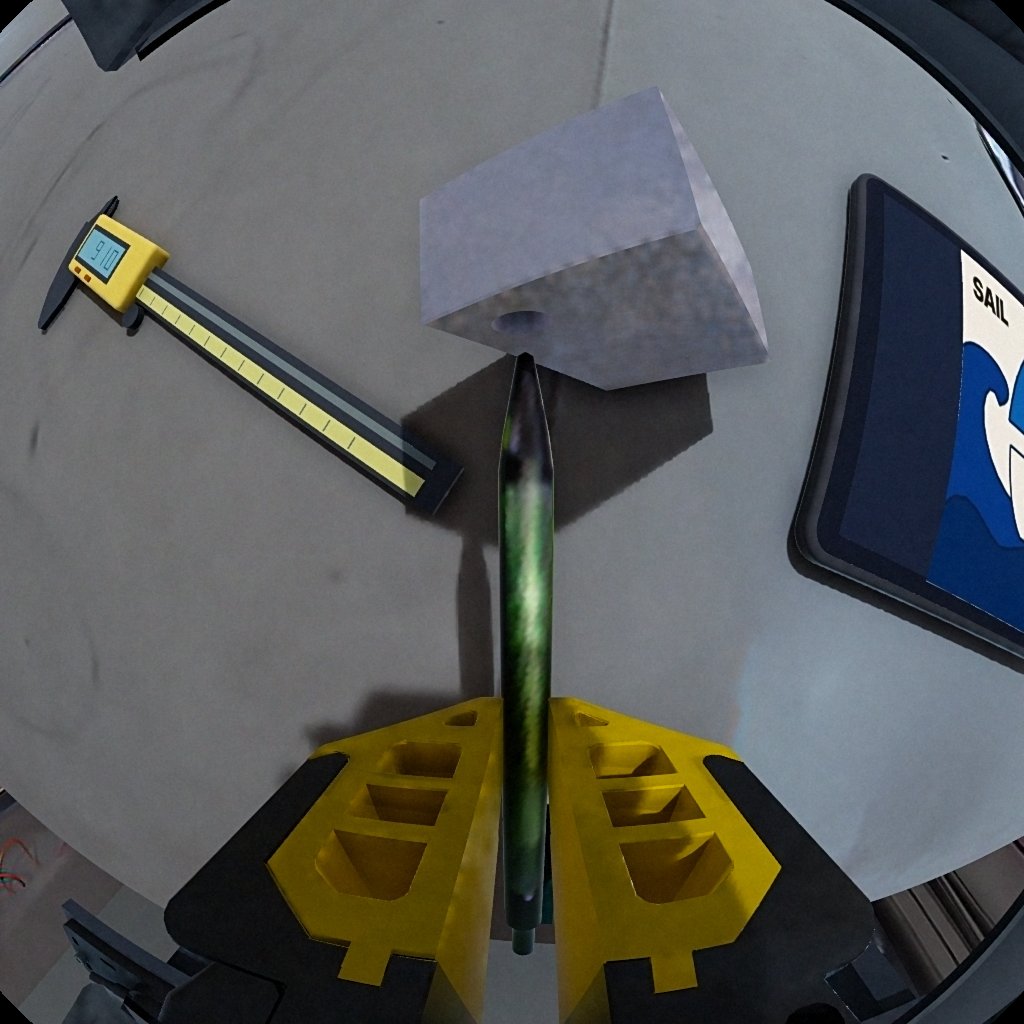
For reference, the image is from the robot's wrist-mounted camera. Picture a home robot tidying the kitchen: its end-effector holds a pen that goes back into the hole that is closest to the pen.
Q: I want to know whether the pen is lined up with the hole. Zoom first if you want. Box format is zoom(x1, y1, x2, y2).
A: zoom(350, 310, 660, 620)
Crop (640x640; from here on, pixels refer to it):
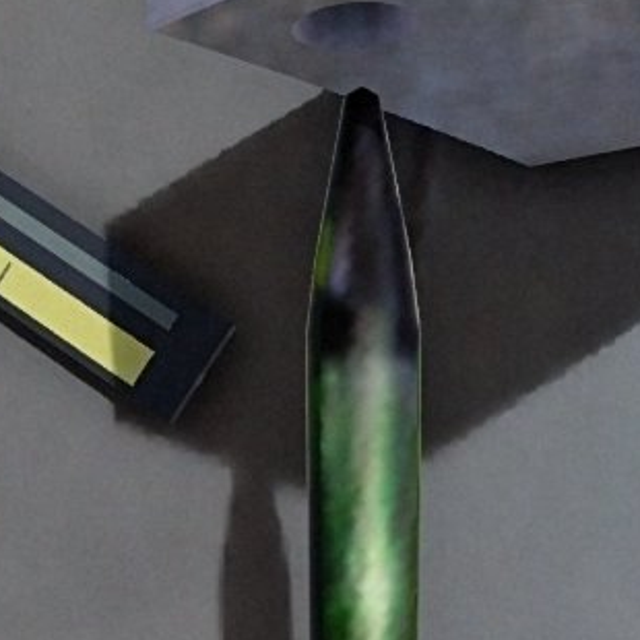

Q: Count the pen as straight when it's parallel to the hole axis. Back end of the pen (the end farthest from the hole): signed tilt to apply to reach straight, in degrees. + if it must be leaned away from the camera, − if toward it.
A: -4.9°

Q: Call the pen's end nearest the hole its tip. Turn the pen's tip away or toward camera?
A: away

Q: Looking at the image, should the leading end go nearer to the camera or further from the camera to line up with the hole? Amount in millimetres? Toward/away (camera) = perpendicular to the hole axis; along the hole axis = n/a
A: 0.3 mm nearer

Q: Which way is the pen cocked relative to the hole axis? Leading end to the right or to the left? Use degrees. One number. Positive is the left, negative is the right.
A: -4.2

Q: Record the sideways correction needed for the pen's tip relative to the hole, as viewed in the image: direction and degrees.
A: Left, 4.2°
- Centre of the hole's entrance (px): [355, 27]
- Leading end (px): [361, 85]
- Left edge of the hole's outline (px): [291, 32]
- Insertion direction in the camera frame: [-0.08, -1.00, 0.00]
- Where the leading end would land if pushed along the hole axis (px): [356, 28]
